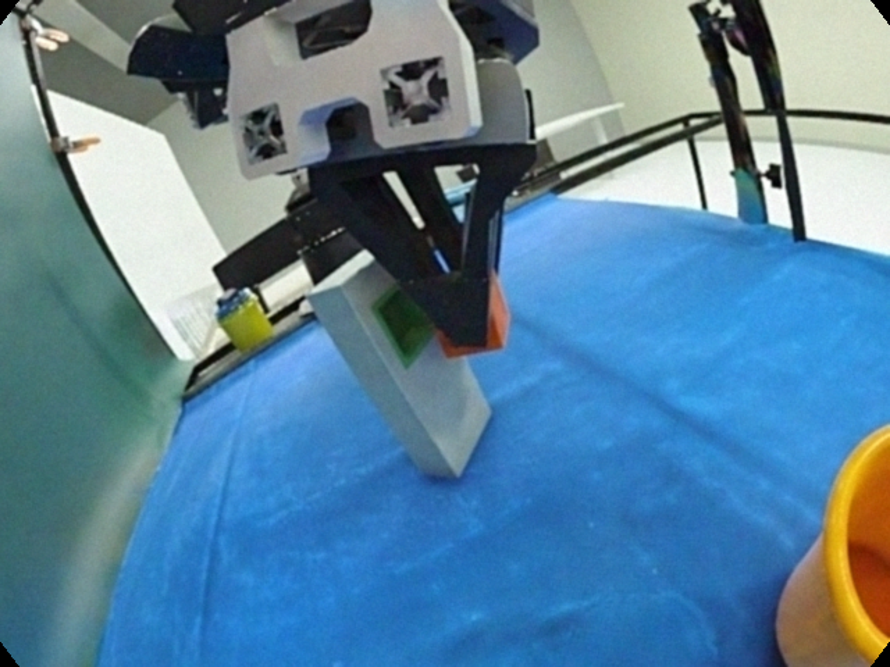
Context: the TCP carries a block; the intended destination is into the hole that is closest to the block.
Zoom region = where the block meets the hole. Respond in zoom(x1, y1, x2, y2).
zoom(350, 240, 530, 420)
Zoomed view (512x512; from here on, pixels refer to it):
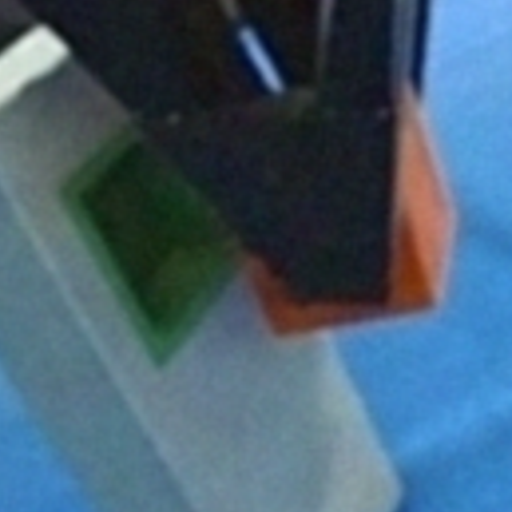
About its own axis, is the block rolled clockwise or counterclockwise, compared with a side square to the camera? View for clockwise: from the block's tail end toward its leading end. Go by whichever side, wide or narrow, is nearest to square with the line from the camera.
Counterclockwise
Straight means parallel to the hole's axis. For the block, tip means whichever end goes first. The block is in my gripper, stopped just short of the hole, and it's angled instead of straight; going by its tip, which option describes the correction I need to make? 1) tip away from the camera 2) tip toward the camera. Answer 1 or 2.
1
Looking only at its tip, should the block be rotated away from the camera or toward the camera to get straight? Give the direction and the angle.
Away from the camera, 13°
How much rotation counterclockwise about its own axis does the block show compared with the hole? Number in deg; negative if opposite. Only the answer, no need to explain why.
-1
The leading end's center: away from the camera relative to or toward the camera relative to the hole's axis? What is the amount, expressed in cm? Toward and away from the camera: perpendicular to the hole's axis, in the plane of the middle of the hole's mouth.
Away, 0.6 cm
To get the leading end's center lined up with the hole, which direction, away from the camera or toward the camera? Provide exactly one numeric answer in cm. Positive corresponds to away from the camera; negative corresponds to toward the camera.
-0.6
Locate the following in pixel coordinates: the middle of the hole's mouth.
(165, 222)
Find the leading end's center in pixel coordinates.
(265, 223)
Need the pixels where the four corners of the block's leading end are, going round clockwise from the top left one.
(256, 112), (310, 249), (274, 341), (209, 191)
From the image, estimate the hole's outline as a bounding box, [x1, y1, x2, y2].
[77, 106, 240, 345]
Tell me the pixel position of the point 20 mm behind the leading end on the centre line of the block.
(393, 195)
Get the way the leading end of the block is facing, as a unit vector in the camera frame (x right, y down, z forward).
[-0.91, 0.18, 0.38]
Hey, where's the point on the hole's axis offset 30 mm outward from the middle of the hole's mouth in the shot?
(335, 194)
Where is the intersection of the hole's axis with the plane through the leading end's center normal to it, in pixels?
(237, 210)
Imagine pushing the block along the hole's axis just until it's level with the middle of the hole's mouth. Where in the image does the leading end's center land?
(194, 233)
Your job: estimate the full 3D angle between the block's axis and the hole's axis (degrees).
13°
